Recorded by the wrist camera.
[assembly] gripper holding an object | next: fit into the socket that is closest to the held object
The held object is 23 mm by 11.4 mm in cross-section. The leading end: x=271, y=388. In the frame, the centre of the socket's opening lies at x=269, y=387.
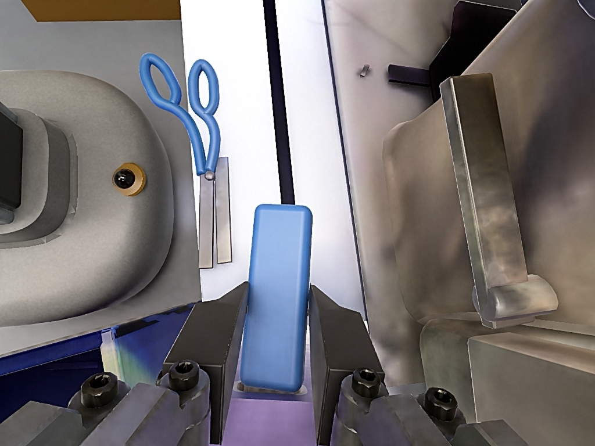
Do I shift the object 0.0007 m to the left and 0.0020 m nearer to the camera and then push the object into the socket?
Not yet. That move goes the wrong way. Roll the object 14° anticlockwise, as seen from its tail end. Move the object 0.0007 m to the left and 0.0020 m further from the camera. Then slide it straight in.

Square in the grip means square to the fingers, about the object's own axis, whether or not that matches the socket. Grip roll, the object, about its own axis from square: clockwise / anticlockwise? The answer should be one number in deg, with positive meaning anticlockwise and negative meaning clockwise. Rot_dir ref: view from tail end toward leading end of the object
-13

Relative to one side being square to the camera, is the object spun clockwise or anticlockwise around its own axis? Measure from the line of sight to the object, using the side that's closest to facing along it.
Clockwise
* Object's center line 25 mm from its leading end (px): x=276, y=316
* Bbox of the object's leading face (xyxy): [241, 382, 301, 395]
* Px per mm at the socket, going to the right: 2.7

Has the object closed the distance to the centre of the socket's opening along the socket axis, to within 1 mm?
Yes
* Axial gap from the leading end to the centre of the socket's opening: 0.0003 m
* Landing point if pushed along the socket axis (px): x=271, y=389
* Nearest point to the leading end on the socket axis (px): x=269, y=386
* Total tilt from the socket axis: 1°
